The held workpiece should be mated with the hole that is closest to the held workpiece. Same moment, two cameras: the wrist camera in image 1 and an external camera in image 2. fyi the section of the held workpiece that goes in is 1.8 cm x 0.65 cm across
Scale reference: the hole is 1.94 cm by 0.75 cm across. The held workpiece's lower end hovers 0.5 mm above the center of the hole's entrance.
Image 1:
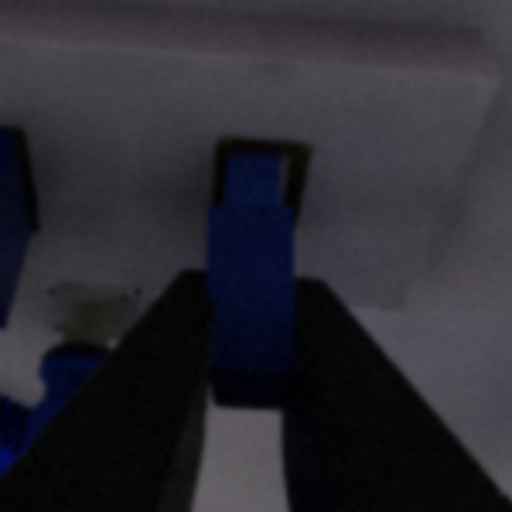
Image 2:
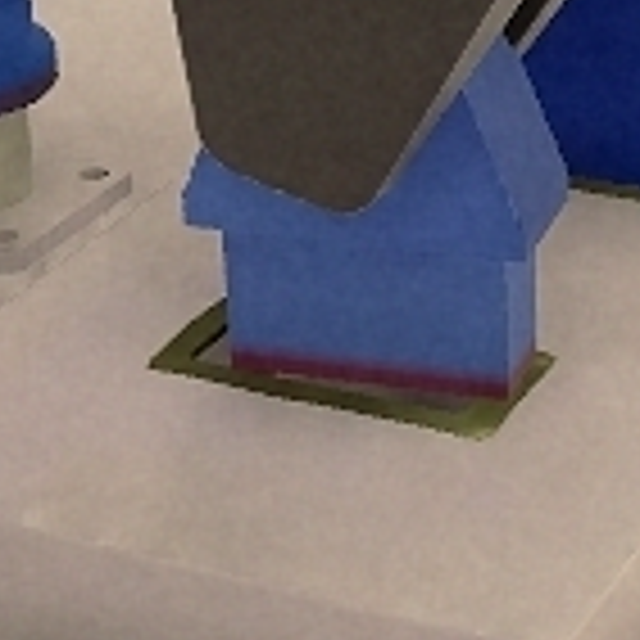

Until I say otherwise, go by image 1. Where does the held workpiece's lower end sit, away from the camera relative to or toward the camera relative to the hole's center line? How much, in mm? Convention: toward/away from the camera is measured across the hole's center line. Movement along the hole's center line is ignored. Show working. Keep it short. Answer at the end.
Image 1: leading end at (257, 191), hole at (255, 201)
Image 2: leading end at (384, 361), hole at (348, 360)
Let g be the gap along the axis, d the offset away from image 1's camera, and s the offset to the right in image 1
s ≈ 0.2 mm
In image 1 it looks -1.2 mm out along the axis: 0.79 g + 0.61 d = -1.2
In image 2 it looks 2.3 mm across the axis (right is positive): -0.92 d - 0.4 s = 2.3
Solving: g = 0.5 mm, d = -2.6 mm
=> 2.6 mm toward

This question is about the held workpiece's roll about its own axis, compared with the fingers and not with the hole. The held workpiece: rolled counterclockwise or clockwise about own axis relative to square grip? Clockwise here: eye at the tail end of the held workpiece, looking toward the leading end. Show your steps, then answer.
Across its leading end, its midline runs from (232, 191) to (281, 191)
Square in the fingers, that would run from (232, 190) to (281, 193)
So it's rolled about 7° counterclockwise
=> counterclockwise

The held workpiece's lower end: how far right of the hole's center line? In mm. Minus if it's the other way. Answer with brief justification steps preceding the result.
Leading end at (257, 191), hole at (255, 201)
Gap along the axis ≈ 0.5 mm
Pushed straight in, it lands at (257, 189)
Its miss has a component of 1.2 px right
Scale that way ≈ 7.62 px/mm
Offset = 1.2 / 7.62 = 0.2 mm
=> 0.2

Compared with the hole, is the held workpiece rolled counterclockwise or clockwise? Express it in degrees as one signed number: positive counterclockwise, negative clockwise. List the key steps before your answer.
Across its leading end, its midline runs from (232, 191) to (281, 191)
Matched to the hole, that would run from (233, 189) to (281, 193)
So it's rolled about 8° counterclockwise
=> 8
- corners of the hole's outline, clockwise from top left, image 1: (233, 150), (293, 155), (276, 245), (223, 240)
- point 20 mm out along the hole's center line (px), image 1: (253, 342)
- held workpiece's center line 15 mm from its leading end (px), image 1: (254, 295)
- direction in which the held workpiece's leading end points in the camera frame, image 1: [0.07, -0.69, 0.72]
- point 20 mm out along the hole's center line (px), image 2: (335, 64)
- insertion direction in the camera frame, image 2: [0.01, 0.89, 0.45]
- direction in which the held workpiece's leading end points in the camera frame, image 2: [0.02, 0.90, 0.44]
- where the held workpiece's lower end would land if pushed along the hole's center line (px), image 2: (384, 367)
